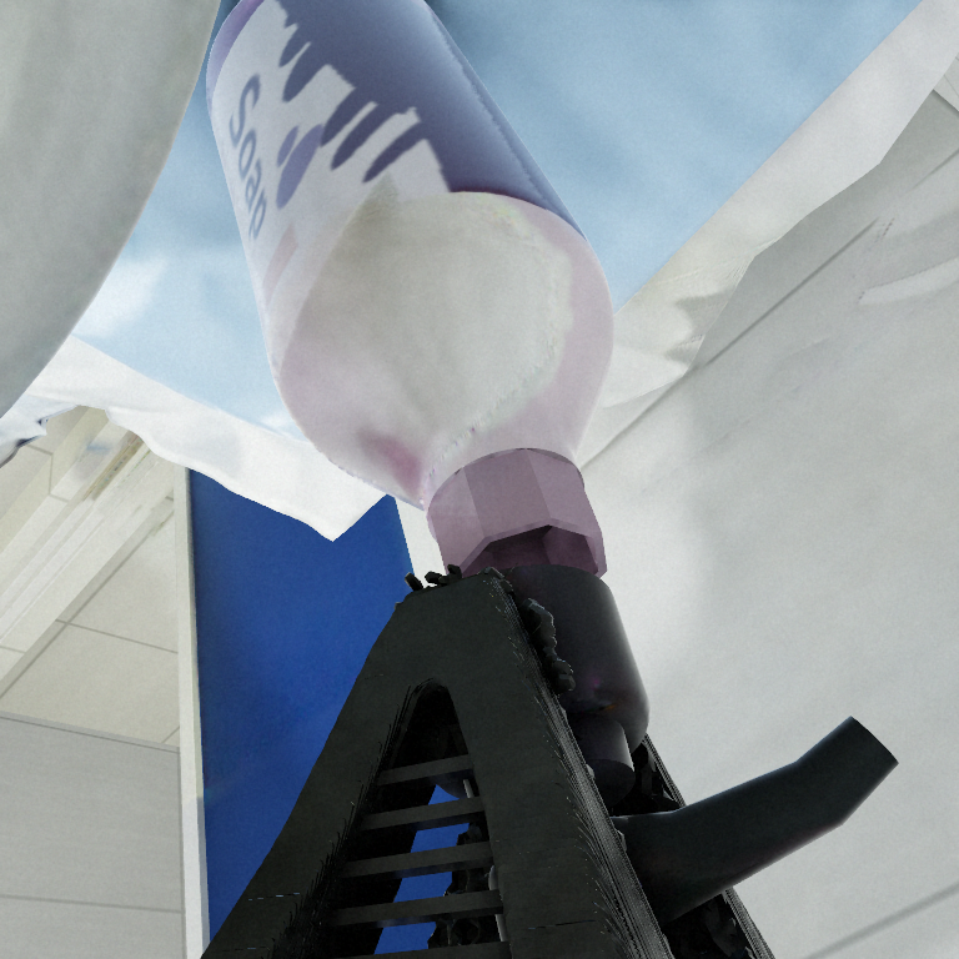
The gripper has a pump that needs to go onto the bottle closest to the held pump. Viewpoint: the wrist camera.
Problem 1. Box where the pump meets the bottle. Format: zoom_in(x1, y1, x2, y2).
zoom_in(290, 360, 690, 760)
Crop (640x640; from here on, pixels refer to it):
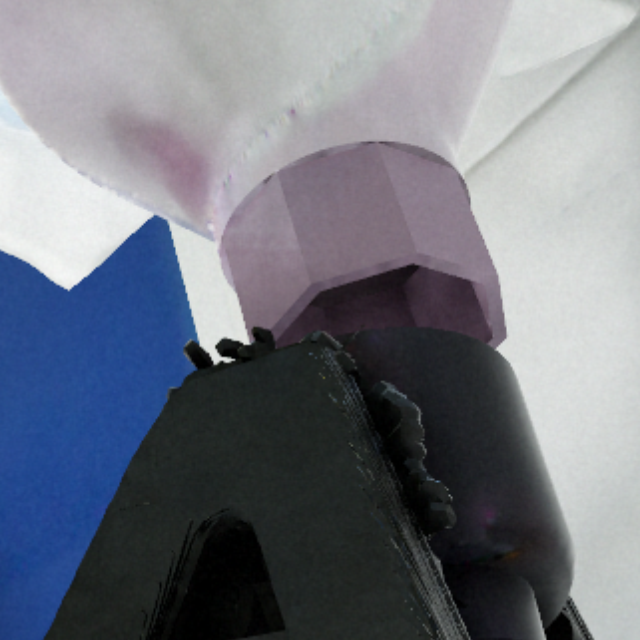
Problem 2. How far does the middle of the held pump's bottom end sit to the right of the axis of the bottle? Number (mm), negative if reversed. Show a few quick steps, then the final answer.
Leading end at [348, 433], bottle at [382, 343]
Gap along the axis ≈ 11.2 mm
Pushed straight on, it lands at [318, 333]
Its miss has a component of 58.7 px to the left
Scale that way ≈ 10.77 px/mm
Offset = 58.7 / 10.77 = 5.5 mm
So: -5.5
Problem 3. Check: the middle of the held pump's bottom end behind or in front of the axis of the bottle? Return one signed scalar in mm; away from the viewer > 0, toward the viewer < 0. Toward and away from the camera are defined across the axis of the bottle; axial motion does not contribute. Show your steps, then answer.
Leading end at [348, 433], bottle at [382, 343]
Gap along the axis ≈ 11.2 mm
Pushed straight on, it lands at [318, 333]
Its miss has a component of 28.8 px toward the viewer
Scale that way ≈ 6.34 px/mm
Offset = 28.8 / 6.34 = 4.5 mm
So: -4.5
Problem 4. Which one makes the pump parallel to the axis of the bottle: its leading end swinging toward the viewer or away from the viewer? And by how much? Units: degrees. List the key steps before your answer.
If it were straight, the pump would be seen about 57° from end-on
It's seen about 60° from end-on
Its tail end leans 60 - 57 = 3° away from the viewer, so its leading end points toward the viewer
So: away, 3 deg
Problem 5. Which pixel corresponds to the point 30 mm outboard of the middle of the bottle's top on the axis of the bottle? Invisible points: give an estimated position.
[478, 630]
